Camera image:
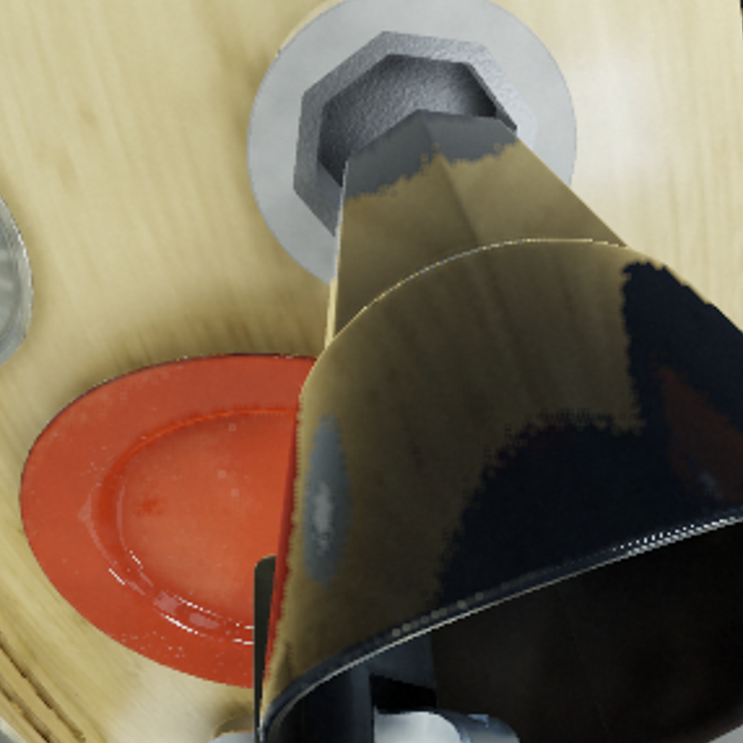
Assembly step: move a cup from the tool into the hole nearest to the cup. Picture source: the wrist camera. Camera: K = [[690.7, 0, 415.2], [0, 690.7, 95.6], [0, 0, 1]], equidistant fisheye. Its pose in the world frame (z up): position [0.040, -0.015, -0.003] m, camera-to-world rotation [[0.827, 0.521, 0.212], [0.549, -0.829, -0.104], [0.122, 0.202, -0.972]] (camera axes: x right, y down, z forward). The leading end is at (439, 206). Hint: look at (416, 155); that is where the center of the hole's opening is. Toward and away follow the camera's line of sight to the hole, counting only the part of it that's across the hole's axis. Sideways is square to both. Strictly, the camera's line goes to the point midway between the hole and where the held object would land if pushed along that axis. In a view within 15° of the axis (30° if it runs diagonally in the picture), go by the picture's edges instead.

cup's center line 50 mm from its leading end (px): (479, 320)
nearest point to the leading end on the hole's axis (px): (434, 197)
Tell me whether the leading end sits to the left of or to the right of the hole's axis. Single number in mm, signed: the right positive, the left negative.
0.2
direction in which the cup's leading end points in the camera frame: [-0.12, -0.30, 0.95]
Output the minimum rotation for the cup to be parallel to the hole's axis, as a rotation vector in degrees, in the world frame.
[-5, -3, 0]
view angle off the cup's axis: 28.1°
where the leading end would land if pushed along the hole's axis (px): (420, 162)
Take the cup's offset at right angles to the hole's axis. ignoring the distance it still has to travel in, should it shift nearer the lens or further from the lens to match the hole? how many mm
nearer the lens, 2.8 mm
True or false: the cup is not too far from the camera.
False
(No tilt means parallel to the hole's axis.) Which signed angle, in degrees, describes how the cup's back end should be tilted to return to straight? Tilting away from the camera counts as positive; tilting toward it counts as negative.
-5.4°
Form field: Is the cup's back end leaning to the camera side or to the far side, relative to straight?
The back end leans 5.4° to the far side.
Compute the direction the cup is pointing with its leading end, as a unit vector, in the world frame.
[-0.06, 0.08, -0.99]
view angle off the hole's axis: 18.1°
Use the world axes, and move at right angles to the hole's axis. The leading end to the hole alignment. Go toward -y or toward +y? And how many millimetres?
+y, 1.4 mm
